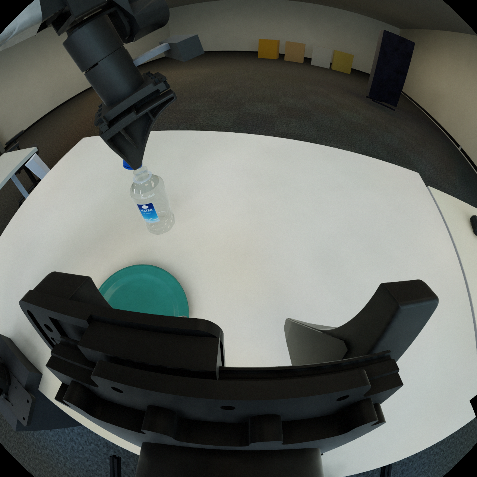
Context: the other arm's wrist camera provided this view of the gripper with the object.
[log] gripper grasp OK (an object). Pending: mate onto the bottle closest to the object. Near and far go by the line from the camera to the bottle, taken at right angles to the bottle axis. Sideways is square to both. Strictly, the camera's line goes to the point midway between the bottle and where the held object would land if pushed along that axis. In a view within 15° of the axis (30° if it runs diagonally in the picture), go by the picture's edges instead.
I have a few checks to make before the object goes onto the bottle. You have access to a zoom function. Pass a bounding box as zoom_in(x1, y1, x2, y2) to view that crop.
zoom_in(80, 120, 180, 220)
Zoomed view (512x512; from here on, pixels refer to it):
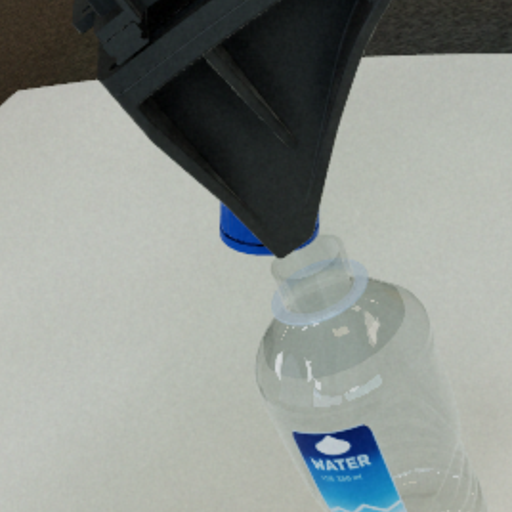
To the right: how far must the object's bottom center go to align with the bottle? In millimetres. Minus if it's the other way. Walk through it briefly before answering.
Bottom at (269, 230), bottle at (307, 257)
Gap along the axis ≈ 13.6 mm
Pushed straight on, it lands at (283, 266)
Its miss has a component of 25.6 px to the left
Scale that way ≈ 3.3 px/mm
Offset = 25.6 / 3.3 = 7.8 mm
Final answer: +7.8
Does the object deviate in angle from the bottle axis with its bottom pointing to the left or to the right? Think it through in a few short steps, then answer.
Bottom at (269, 230)
10 mm back along its center line: (270, 200)
If it were straight, that would be at (259, 203)
The difference has a component of 11.3 px to the right
At about 3.44 px/mm, that's 11.3 / 3.44 = 3.3 mm
Its top leans asin(3.3 / 10) = 19° that way, so its bottom points to the left
Final answer: left
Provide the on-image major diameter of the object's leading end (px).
100 px
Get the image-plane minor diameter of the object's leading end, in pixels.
49 px
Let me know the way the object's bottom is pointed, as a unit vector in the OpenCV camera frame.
[-0.29, 0.67, 0.68]
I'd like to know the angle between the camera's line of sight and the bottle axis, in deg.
59°
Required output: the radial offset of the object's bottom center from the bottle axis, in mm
7.8 mm
